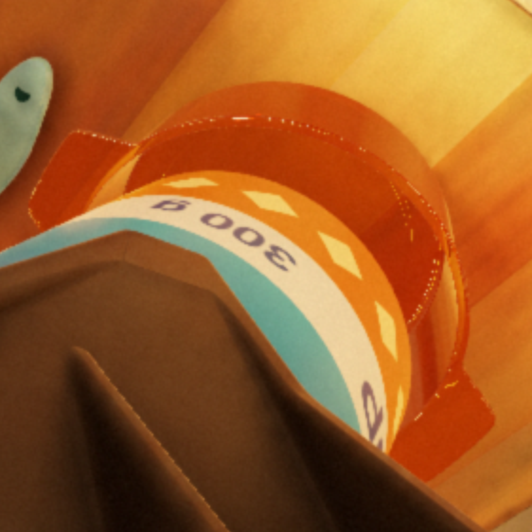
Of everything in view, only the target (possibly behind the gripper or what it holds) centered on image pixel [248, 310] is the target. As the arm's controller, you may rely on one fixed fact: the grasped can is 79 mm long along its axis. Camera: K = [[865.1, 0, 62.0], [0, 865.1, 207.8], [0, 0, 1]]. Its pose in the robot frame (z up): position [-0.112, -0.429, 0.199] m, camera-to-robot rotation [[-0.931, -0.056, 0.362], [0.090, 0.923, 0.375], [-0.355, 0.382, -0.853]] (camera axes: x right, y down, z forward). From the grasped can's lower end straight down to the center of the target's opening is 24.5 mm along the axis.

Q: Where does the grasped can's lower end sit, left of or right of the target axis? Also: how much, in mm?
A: 2.3 mm left
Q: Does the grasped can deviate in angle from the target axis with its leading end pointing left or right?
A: Right
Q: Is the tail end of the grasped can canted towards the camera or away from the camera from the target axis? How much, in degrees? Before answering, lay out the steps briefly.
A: Leading end at (222, 345)
10 mm back along its center line: (202, 365)
If it were straight, that would be at (211, 374)
The difference has a component of 5.1 px towards the camera
At about 4.73 px/mm, that's 5.1 / 4.73 = 1.1 mm
Its tail end leans asin(1.1 / 10) = 6° that way, so its leading end points away from the camera
Final answer: 6° towards
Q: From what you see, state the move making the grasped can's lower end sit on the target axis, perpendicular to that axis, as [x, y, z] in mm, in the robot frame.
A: [-0.4, 6.1, 0.0]
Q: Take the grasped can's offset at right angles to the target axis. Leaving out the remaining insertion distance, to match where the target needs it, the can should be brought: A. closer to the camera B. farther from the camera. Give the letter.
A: B
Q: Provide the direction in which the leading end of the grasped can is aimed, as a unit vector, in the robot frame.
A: [-0.15, 0.16, -0.98]
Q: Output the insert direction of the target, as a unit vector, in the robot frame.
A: [0.00, 0.00, -1.00]
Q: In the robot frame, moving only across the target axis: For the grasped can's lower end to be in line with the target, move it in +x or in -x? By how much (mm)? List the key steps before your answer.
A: Move right ≈ 2.3 mm, along [-0.95, 0.31, 0.00]
Move away from the camera ≈ 5.7 mm, along [0.31, 0.95, 0.00]
x: 2.3 × -0.95 + 5.7 × 0.31 = -0.4 mm
Final answer: 0.4 mm -x
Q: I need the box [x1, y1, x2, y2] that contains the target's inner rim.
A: [69, 129, 458, 466]
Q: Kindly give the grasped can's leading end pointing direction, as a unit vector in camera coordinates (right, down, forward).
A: [0.50, -0.22, 0.84]
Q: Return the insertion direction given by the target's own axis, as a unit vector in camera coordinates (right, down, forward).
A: [0.35, -0.38, 0.85]
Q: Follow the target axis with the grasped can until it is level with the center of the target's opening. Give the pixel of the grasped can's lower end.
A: (245, 284)
